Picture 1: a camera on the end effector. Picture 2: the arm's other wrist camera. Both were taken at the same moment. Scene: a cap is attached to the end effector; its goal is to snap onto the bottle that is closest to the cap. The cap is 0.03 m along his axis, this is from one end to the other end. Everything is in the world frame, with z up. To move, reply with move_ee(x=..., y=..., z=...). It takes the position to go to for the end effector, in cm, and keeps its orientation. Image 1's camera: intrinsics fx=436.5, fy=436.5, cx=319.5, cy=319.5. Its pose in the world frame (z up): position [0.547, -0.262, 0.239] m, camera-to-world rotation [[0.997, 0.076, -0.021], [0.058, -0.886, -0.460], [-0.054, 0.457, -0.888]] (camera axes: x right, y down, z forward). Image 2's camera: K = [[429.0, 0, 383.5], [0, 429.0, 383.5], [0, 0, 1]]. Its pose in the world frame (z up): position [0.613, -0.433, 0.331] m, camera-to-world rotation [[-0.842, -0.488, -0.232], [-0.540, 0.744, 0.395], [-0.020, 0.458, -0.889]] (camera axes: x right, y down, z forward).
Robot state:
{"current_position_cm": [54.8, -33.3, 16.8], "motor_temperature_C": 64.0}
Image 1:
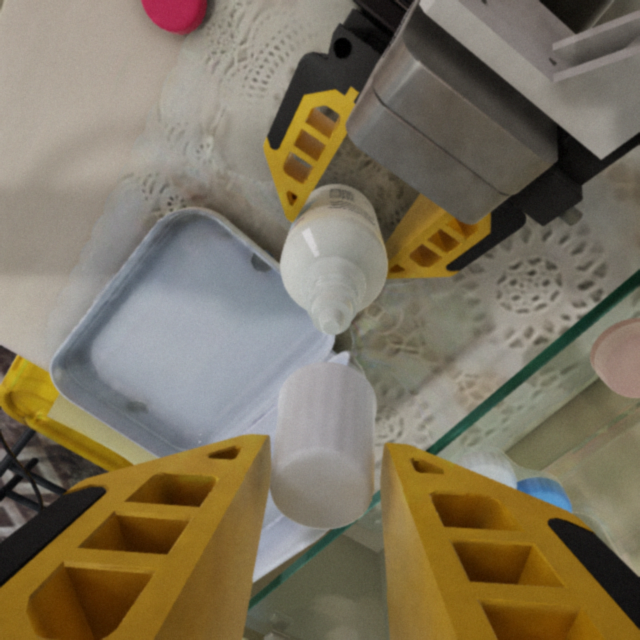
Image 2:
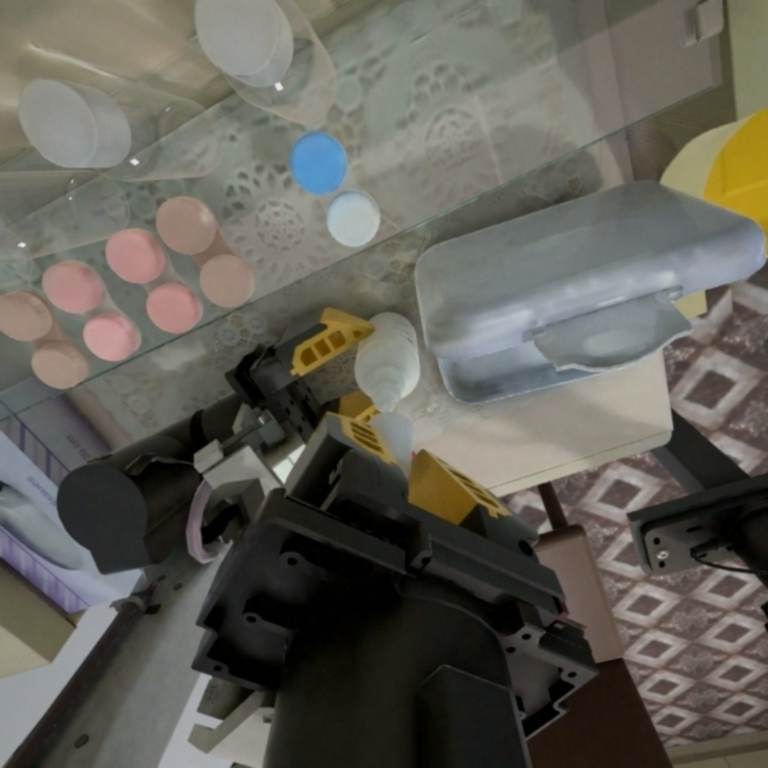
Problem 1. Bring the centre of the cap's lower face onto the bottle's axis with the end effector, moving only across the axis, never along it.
move_ee(x=54.8, y=-32.7, z=16.8)

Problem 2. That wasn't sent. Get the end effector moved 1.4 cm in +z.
move_ee(x=54.8, y=-33.3, z=18.2)
